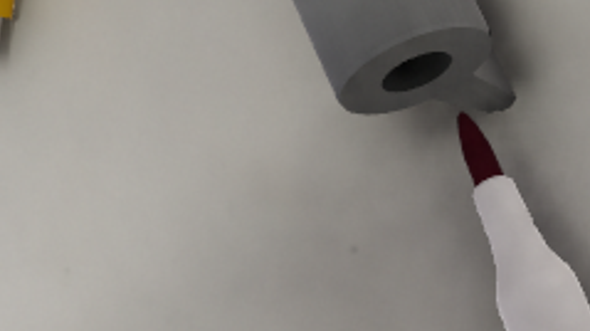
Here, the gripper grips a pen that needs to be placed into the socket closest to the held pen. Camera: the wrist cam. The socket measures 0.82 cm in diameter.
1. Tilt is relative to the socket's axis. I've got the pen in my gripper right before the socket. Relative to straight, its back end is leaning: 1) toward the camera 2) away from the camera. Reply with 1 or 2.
1
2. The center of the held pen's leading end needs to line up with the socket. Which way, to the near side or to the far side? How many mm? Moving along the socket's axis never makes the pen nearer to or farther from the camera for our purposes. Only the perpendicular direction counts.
0.6 mm to the near side
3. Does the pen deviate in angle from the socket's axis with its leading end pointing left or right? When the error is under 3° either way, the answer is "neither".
neither
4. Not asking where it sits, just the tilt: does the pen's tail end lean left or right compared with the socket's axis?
left
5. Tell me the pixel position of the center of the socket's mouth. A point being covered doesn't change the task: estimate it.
[417, 72]
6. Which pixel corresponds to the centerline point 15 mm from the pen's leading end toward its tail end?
[512, 233]
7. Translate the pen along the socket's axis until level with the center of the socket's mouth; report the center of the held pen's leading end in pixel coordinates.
[438, 65]
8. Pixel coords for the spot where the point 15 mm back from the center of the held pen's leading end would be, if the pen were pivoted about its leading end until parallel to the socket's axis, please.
[517, 234]
